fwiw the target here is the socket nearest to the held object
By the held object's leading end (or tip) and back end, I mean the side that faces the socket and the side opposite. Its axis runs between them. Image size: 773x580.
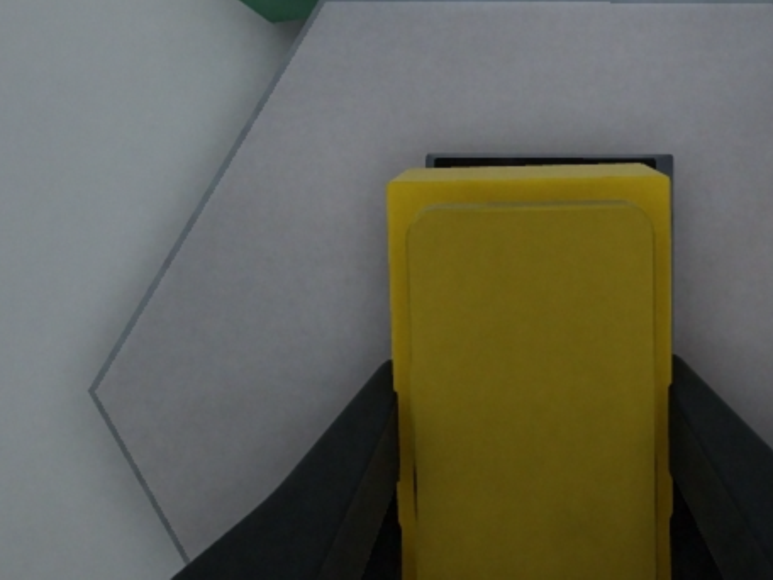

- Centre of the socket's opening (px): (549, 391)
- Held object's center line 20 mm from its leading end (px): (534, 459)
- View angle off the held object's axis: 20°
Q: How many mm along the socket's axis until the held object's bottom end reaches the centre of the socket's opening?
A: Can't tell exactly when looking along the axis: roughly 0 to 12 mm. A side view would help.
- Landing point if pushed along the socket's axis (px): (529, 391)
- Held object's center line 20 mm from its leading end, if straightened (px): (535, 440)
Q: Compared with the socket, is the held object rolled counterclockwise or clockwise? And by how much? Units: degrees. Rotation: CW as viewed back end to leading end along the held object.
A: Counterclockwise, 1°
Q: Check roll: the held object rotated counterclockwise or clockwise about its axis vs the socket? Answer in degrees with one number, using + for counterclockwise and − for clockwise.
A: 1
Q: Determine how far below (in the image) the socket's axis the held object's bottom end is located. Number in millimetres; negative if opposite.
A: 0
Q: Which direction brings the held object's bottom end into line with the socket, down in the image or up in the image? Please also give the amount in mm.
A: 0 mm
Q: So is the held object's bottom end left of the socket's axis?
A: Yes
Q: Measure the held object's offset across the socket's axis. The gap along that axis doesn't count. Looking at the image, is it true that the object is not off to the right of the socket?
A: Yes
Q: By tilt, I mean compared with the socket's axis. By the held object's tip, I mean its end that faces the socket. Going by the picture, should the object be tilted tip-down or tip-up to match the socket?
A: tip-down
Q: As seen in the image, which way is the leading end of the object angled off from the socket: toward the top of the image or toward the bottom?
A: top
